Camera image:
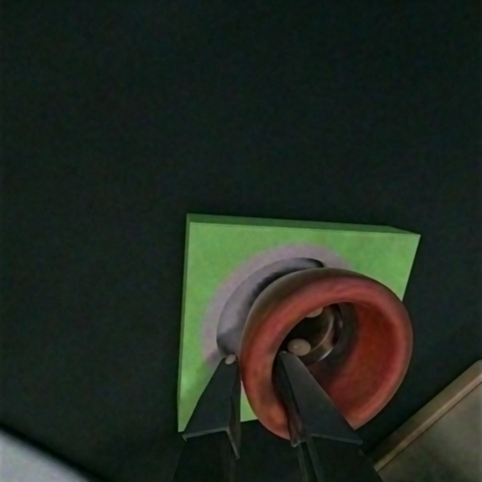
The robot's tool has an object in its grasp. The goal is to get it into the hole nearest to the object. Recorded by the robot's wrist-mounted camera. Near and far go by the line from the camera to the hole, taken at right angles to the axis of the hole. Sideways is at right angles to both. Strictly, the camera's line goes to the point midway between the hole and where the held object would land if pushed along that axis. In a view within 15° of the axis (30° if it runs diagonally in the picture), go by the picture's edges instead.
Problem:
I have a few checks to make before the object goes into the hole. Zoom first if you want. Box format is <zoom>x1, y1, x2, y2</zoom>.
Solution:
<zoom>130, 180, 410, 460</zoom>
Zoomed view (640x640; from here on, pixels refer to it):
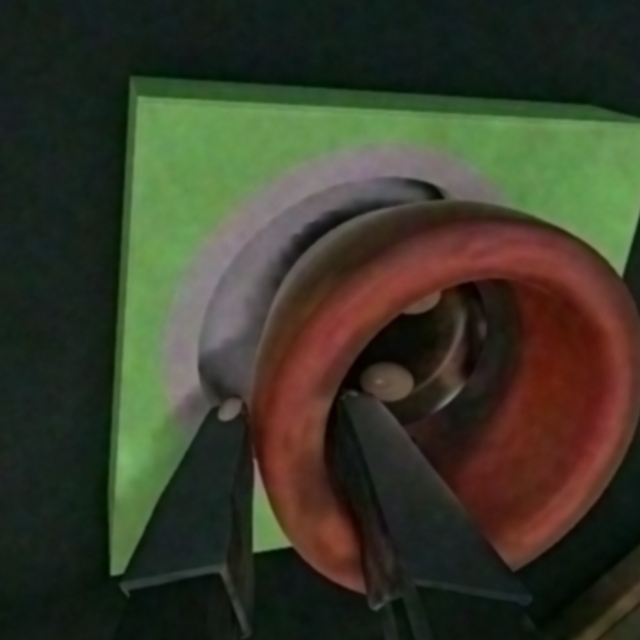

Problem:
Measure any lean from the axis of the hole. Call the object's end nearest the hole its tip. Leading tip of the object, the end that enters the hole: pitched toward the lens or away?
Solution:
Away

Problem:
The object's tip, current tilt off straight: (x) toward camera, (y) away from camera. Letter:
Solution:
y
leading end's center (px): (385, 325)
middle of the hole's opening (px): (363, 335)
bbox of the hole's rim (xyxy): [197, 176, 508, 474]
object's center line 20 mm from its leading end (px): (435, 382)
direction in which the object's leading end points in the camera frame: [-0.24, -0.21, 0.95]
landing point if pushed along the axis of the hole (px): (380, 319)
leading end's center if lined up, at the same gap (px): (368, 341)
